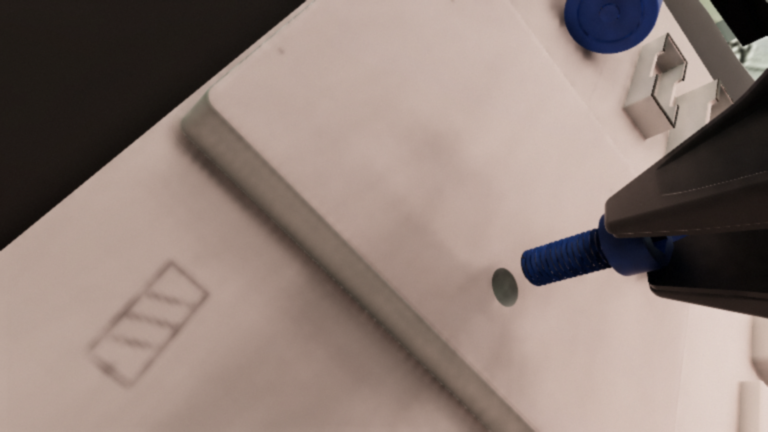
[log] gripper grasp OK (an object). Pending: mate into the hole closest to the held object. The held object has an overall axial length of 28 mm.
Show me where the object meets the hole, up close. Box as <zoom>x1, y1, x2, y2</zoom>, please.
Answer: <zoom>440, 170, 670, 400</zoom>
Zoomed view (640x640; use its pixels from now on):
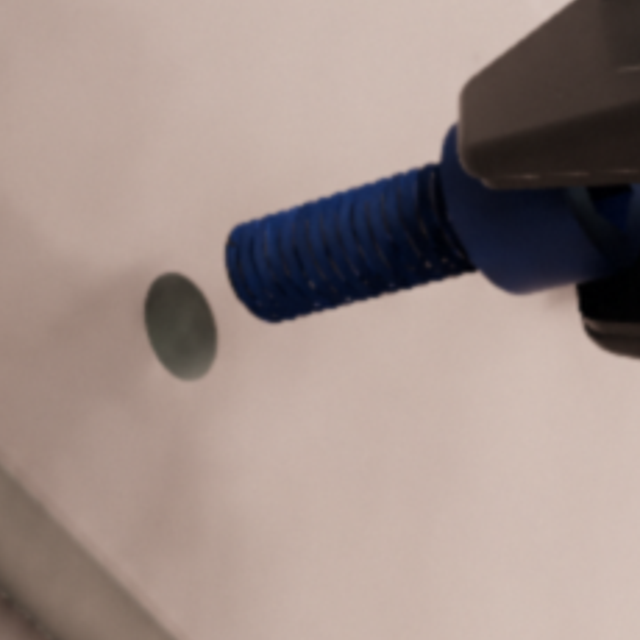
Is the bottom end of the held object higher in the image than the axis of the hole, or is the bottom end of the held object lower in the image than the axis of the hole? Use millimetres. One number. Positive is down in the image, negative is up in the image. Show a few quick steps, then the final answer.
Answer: Leading end at (255, 274), hole at (182, 326)
Gap along the axis ≈ 8.8 mm
Pushed straight in, it lands at (169, 296)
Its miss has a component of 32.1 px up in the image
Scale that way ≈ 12.14 px/mm
Offset = 32.1 / 12.14 = 2.6 mm
Answer: -2.6
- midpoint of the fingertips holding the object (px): (532, 226)
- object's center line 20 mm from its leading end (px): (488, 209)
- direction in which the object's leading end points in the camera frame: [-0.62, 0.30, 0.72]
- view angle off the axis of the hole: 52°
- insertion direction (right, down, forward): [-0.62, 0.28, 0.74]
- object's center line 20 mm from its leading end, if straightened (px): (488, 213)
